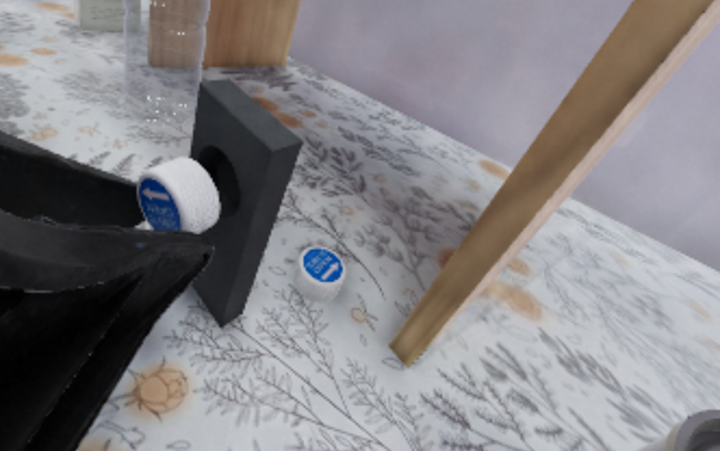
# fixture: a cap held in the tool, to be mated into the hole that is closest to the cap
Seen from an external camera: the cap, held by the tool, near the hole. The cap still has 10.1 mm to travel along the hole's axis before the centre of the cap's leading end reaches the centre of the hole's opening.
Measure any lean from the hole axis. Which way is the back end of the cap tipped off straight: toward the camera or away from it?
The back end is tipped toward the camera.
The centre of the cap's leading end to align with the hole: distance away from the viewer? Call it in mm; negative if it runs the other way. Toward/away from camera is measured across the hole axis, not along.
-1.6
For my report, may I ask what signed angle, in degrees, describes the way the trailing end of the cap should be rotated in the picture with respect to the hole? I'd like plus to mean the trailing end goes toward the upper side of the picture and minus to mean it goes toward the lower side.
+7°
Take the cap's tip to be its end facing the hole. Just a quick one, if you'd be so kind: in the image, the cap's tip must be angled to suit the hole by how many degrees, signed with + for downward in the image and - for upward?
+7°
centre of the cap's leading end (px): (194, 192)
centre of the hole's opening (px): (217, 182)
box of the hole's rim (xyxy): [197, 145, 240, 218]
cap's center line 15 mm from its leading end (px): (160, 209)
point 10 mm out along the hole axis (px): (195, 189)
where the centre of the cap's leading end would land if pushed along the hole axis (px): (216, 184)
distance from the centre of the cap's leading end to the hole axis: 1.8 mm
